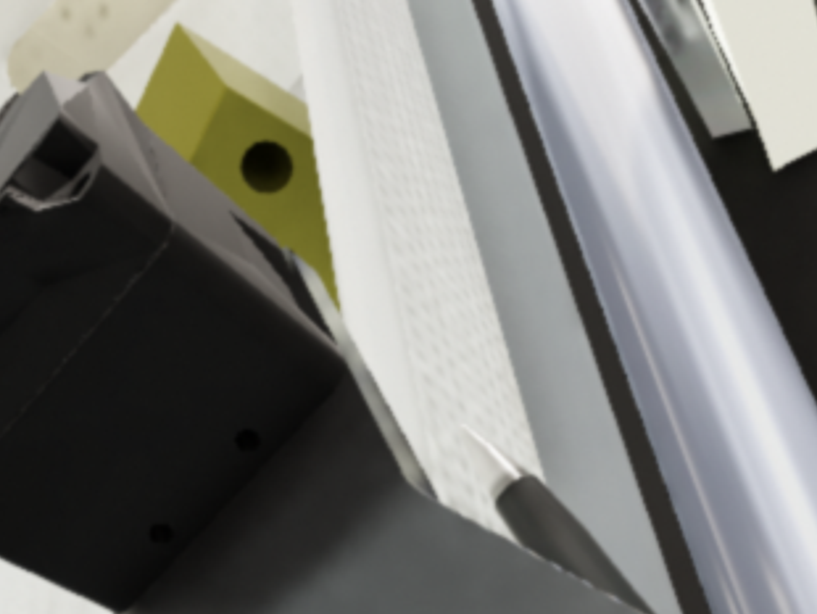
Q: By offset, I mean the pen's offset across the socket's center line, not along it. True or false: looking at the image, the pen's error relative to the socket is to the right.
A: False
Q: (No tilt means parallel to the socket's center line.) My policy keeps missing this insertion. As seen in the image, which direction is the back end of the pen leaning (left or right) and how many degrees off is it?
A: Right, 7.0 degrees
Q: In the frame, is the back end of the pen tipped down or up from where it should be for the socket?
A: down
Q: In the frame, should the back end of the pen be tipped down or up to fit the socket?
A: up
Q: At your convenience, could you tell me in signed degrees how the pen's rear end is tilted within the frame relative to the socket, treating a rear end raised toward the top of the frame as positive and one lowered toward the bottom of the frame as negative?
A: -11.7°
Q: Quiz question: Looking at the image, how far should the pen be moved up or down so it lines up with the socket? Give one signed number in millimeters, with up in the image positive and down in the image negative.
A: -3 mm
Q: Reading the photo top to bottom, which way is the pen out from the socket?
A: Toward the top
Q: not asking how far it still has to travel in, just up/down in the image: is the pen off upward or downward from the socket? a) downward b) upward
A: b
